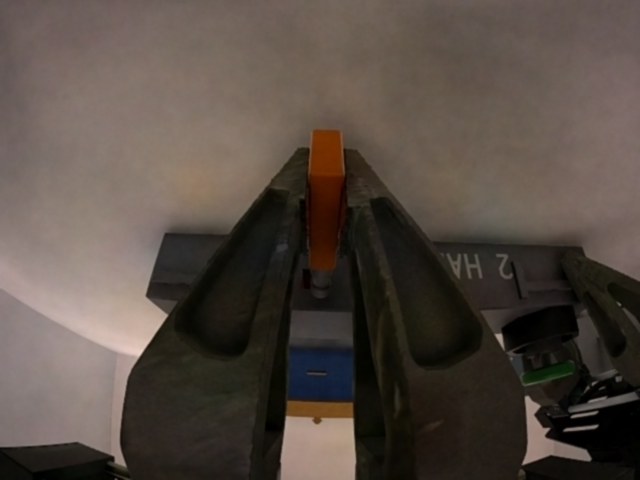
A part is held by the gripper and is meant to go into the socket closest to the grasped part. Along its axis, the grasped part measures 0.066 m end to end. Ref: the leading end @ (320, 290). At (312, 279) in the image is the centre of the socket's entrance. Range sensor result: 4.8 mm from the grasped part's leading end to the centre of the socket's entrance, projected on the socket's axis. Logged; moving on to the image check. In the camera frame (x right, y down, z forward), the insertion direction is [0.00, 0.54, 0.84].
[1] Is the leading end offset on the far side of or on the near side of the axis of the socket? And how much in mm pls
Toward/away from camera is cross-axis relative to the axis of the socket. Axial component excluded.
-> near side, 7 mm

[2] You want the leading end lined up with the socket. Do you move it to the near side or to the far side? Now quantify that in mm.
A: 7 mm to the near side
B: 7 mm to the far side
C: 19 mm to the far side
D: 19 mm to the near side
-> B

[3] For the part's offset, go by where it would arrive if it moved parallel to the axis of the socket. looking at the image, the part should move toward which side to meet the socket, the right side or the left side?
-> the left side

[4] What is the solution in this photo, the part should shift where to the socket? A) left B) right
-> A

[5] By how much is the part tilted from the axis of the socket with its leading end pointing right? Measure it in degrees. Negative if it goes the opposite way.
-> -1

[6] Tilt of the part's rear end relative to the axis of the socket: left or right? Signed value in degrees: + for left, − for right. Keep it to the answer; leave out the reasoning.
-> -1

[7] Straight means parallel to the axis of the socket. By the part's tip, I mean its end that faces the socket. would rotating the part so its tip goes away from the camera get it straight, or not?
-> yes

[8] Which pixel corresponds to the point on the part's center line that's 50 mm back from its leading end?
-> (324, 196)

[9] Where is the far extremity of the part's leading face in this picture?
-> (320, 281)

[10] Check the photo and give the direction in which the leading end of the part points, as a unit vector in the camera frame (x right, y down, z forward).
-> [-0.02, 0.64, 0.77]

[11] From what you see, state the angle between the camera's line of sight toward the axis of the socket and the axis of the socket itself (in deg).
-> 26°

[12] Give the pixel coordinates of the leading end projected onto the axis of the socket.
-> (311, 274)

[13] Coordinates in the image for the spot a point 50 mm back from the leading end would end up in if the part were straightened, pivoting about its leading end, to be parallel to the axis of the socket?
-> (321, 213)

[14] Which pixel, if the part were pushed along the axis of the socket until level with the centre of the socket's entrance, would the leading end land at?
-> (320, 294)

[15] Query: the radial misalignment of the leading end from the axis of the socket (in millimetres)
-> 8 mm
